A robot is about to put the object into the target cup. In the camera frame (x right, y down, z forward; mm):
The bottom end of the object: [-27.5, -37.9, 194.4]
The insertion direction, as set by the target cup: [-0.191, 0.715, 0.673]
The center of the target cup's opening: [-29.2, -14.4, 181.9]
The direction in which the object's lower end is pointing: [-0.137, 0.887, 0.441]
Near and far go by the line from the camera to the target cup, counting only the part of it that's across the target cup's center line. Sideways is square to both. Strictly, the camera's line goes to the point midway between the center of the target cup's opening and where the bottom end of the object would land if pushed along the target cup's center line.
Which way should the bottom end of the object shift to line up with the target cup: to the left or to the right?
left
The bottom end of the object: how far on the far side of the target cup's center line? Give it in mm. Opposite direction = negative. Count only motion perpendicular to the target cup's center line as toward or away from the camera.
25
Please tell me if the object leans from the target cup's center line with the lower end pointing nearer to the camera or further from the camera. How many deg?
nearer, 16.7°
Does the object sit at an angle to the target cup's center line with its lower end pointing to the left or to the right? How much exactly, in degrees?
right, 1.9°
